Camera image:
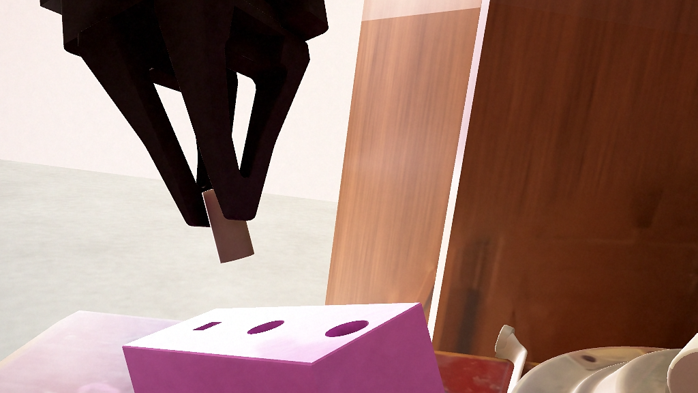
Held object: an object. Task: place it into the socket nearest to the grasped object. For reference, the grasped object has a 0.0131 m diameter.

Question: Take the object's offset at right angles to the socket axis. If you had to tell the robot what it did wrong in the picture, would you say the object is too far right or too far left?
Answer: I'd say it's too far left.
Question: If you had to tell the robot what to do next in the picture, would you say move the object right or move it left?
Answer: I'd say move it right.
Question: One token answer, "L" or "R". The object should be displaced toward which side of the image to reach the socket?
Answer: R
